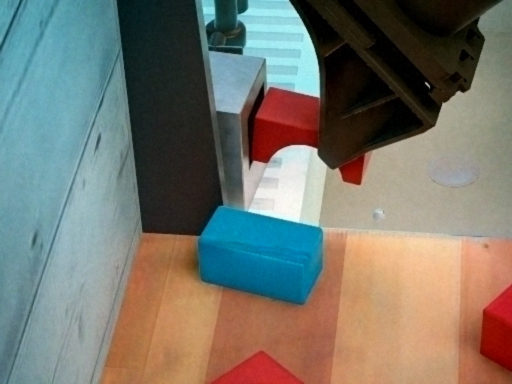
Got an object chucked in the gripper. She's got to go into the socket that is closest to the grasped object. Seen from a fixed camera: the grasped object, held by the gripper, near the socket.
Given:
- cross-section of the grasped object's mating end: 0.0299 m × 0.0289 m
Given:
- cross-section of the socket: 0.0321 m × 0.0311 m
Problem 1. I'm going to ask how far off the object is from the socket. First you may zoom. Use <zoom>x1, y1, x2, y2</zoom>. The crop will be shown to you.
<zoom>190, 40, 360, 210</zoom>
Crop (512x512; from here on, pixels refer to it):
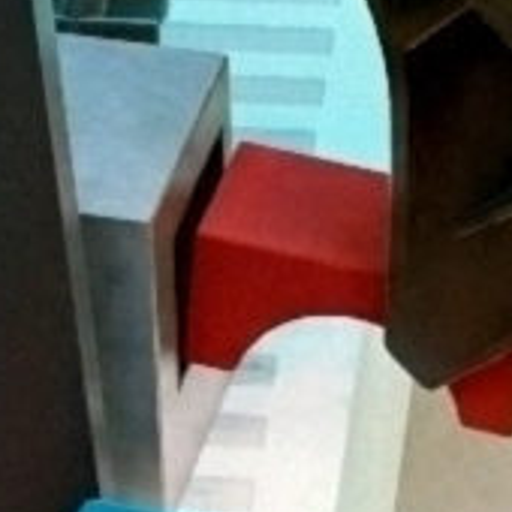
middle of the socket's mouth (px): (200, 258)
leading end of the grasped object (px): (211, 249)
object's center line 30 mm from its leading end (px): (375, 286)
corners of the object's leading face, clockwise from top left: (239, 137), (227, 266), (182, 363), (193, 232)
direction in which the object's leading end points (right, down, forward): [-0.96, -0.22, 0.16]
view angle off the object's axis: 80.1°
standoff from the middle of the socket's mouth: 2.0 mm
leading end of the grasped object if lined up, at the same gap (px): (211, 259)
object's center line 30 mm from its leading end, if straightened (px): (376, 271)
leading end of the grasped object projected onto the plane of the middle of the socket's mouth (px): (200, 248)
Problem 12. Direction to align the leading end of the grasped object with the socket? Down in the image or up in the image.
down
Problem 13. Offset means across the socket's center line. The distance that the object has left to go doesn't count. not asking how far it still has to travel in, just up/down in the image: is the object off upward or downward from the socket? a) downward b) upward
b
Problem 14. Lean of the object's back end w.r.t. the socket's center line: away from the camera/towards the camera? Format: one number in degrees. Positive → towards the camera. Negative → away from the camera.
-3.1
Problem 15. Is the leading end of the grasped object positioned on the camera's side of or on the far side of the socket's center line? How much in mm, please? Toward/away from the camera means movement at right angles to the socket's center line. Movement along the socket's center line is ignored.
Unclear from this view: somewhere between 8.0 mm to the camera's side and 2.0 mm to the far side. A closer look or another angle would help.
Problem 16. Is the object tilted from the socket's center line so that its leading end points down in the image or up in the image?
up
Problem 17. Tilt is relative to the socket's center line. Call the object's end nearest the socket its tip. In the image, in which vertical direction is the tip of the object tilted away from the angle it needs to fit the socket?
Up
